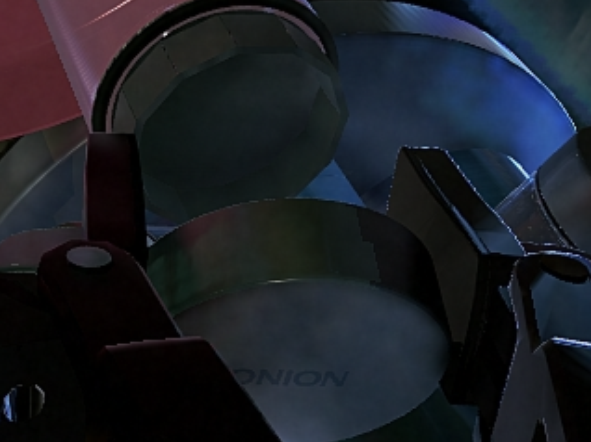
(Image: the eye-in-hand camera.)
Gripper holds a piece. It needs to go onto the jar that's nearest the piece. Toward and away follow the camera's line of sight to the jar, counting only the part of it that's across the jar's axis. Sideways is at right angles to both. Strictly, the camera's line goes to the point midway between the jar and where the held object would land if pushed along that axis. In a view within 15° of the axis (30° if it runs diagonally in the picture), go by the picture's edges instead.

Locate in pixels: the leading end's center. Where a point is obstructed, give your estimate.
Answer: [275, 296]

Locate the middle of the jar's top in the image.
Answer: [238, 141]

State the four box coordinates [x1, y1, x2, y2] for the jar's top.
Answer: [126, 45, 346, 228]

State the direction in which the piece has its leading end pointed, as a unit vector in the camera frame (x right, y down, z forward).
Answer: [-0.02, -0.76, 0.65]

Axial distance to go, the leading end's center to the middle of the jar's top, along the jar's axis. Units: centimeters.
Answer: 3.1 cm

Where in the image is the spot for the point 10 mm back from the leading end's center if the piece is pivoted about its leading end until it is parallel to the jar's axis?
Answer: [303, 350]

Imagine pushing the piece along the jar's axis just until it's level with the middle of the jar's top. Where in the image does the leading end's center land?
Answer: [204, 157]

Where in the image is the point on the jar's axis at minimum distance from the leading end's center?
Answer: [315, 278]

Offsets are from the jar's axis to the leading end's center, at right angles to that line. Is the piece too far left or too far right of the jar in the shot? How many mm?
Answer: Left, 6 mm

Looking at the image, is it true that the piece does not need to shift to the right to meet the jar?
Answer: No

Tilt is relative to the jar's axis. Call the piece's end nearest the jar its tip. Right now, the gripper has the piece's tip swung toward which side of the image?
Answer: Right

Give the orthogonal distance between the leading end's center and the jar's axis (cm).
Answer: 0.6
